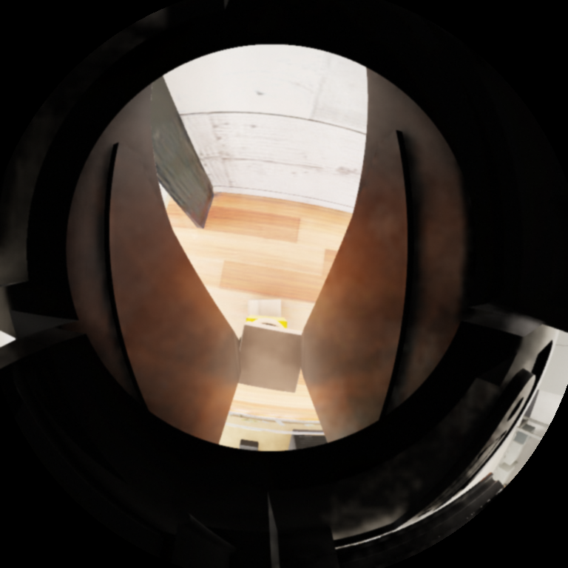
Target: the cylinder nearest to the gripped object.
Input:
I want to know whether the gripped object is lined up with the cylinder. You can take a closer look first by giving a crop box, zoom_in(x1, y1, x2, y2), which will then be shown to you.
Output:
zoom_in(220, 290, 340, 410)
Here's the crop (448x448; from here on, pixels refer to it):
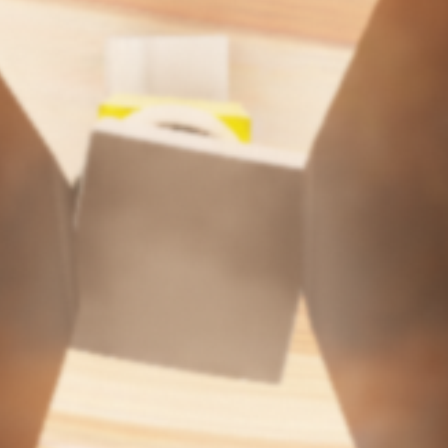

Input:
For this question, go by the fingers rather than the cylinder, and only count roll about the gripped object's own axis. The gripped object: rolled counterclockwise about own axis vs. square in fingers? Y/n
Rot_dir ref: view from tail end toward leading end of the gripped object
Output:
no

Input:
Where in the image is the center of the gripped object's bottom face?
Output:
x=188, y=235

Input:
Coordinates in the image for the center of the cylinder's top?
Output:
x=166, y=224

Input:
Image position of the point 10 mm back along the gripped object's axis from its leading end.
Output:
x=188, y=255

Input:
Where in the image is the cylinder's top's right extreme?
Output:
x=271, y=223

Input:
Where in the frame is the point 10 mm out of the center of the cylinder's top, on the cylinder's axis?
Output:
x=164, y=241

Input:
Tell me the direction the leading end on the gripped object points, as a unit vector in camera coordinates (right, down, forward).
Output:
[-0.06, 0.07, 1.00]

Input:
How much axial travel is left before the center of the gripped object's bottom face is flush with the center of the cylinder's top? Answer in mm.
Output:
Hard to tell when looking along the axis: about 1 to 14 mm. A look from the side would help.

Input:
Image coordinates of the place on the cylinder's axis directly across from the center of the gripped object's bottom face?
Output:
x=166, y=232

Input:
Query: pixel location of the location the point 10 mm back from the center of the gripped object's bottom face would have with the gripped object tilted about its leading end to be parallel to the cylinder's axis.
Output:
x=188, y=255
